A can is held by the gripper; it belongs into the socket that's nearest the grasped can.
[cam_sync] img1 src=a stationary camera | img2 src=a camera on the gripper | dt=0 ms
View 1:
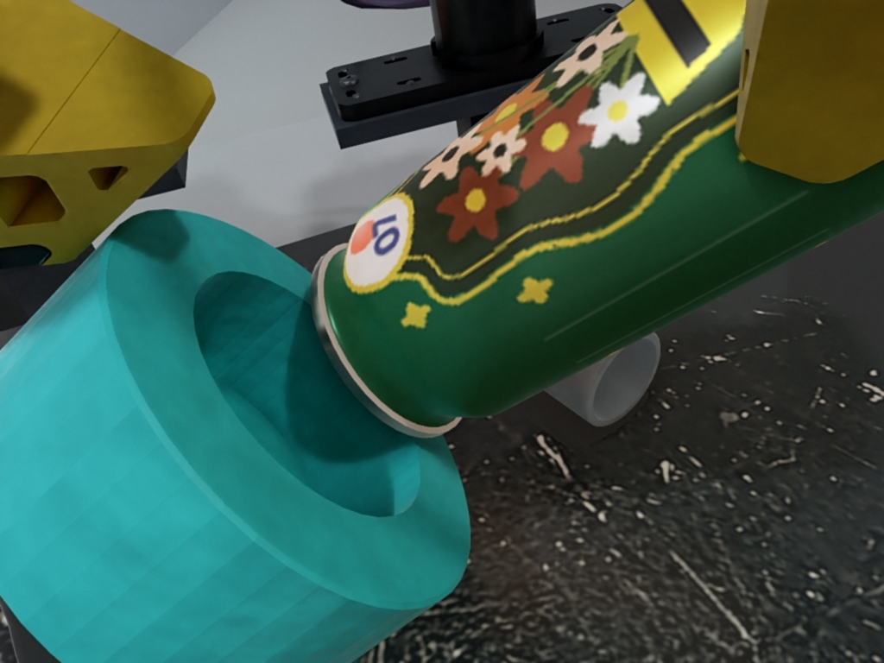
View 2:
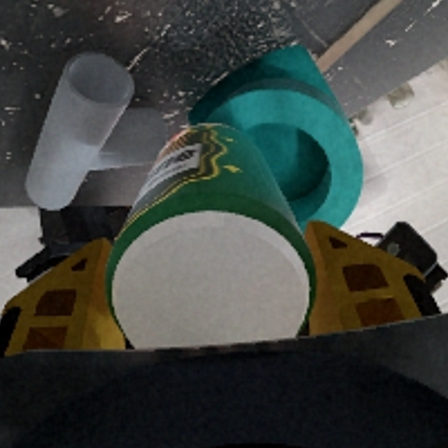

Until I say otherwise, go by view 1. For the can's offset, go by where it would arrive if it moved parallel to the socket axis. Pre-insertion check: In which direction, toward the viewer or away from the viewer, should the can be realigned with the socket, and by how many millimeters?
Toward the viewer, 33 mm
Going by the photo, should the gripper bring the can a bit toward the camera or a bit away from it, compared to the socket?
A bit toward the camera, 33 mm.
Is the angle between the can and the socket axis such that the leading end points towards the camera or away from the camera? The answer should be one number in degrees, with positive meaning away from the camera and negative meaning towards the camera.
+13
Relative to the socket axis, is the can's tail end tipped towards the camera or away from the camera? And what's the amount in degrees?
Towards, 13 degrees
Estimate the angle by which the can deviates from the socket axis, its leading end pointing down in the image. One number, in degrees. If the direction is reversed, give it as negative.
-6
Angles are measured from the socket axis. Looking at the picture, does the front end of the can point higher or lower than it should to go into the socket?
higher
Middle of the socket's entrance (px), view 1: (319, 386)
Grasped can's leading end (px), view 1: (391, 339)
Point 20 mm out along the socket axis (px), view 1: (390, 324)
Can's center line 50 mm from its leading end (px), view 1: (559, 230)
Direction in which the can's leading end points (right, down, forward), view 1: [-0.75, 0.47, 0.46]
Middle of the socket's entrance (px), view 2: (274, 177)
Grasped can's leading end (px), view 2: (210, 172)
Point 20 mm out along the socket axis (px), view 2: (271, 193)
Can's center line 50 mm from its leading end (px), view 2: (210, 207)
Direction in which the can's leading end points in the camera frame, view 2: [-0.01, -0.36, 0.93]
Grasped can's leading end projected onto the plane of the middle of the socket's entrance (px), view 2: (213, 167)
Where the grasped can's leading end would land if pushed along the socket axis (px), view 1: (371, 357)
